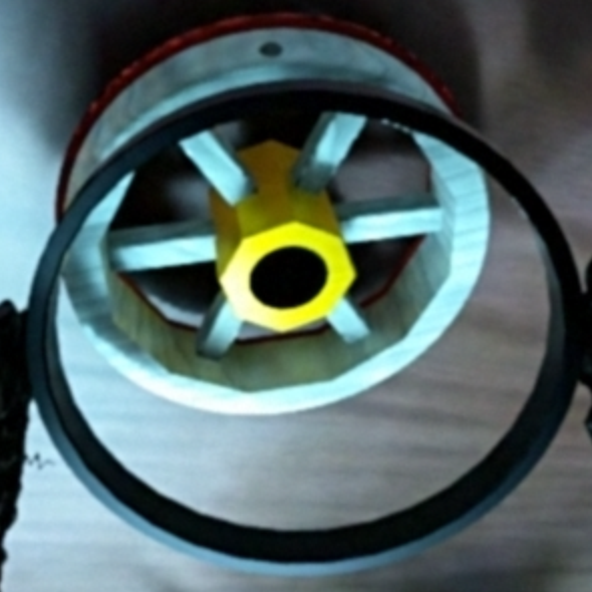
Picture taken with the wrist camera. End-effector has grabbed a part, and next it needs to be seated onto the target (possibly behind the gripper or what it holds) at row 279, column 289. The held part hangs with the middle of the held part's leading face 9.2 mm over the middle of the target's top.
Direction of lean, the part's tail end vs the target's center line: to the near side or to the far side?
near side

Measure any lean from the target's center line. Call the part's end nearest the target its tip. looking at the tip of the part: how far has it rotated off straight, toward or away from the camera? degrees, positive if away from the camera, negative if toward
+11°

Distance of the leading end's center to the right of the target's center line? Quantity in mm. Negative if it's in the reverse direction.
0

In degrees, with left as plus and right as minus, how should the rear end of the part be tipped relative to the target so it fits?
-5°

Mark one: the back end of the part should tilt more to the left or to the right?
right

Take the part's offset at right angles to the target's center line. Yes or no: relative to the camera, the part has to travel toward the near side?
Yes

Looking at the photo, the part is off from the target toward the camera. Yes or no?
No

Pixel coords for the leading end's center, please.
(304, 334)

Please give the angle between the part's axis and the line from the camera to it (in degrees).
33

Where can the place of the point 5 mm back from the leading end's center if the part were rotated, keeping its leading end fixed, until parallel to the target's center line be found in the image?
(310, 361)

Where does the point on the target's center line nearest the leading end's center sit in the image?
(300, 322)

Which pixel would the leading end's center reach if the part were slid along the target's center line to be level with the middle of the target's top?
(292, 290)
